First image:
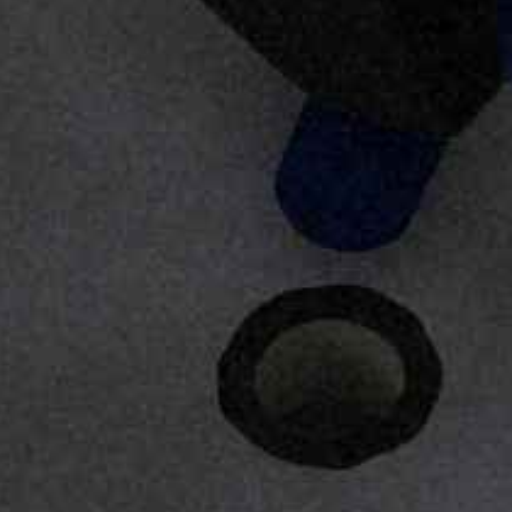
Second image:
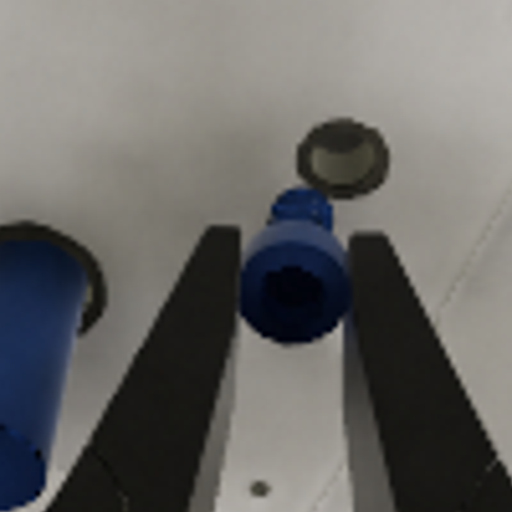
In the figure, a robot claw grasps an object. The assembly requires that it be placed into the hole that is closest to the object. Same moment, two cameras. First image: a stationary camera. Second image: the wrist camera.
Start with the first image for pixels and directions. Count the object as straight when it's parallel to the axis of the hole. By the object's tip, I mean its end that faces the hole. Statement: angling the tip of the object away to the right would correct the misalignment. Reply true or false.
true
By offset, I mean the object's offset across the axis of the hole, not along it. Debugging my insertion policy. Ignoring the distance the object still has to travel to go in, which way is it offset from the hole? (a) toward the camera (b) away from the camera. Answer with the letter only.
b
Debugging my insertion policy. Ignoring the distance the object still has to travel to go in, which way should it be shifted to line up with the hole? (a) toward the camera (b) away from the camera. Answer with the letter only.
a
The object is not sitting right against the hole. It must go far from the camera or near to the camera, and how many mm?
Near to the camera, by 6.5 mm.
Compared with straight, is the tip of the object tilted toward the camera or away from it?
The tip is tilted 4.6° away from the camera.
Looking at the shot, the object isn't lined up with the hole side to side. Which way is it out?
Right
